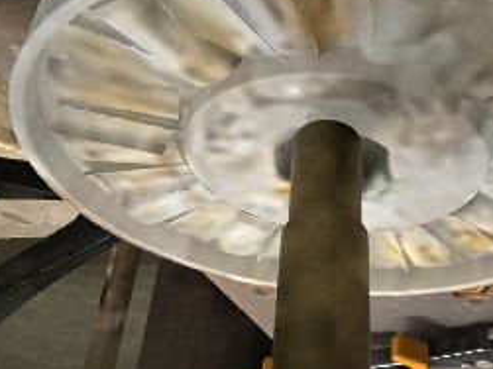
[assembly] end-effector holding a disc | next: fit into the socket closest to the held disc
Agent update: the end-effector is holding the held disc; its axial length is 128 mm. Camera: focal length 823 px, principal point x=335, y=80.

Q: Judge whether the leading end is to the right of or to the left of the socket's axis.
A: Left
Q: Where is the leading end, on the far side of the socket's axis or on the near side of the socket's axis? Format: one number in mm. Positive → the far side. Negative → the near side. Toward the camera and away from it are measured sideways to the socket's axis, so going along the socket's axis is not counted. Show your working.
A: Leading end at x=327, y=141, socket at x=335, y=165
Gap along the axis ≈ 3.2 mm
Pushed straight in, it lands at x=328, y=127
Its miss has a component of 36.8 px to the near side
Scale that way ≈ 2.6 px/mm
Offset = 36.8 / 2.6 = 14.2 mm
Answer: -14.2
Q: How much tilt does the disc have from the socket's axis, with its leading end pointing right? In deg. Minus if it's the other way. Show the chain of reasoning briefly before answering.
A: Leading end at x=327, y=141
30 mm back along its center line: x=323, y=276
If it were straight, that would be at x=313, y=289
The difference has a component of 8.7 px right
At about 5.89 px/mm, that's 8.7 / 5.89 = 1.5 mm
Its tail end leans asin(1.5 / 30) = 3° that way, so its leading end points left
Answer: -3
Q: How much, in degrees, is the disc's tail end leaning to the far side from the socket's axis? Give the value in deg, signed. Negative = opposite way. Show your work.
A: If it were straight, the disc would be seen about 58° from end-on
It's seen about 49° from end-on
Its tail end leans 58 - 49 = 9° to the near side, so its leading end points to the far side
Answer: -9
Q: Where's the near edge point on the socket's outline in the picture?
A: x=338, y=132
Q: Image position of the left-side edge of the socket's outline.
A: x=275, y=160
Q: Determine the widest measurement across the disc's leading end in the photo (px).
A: 68
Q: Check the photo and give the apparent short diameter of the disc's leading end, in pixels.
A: 45
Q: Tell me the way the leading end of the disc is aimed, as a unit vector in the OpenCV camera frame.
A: [0.01, -0.70, 0.71]
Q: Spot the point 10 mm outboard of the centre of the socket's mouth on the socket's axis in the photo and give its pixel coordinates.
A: x=332, y=208
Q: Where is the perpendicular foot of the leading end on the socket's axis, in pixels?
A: x=334, y=178
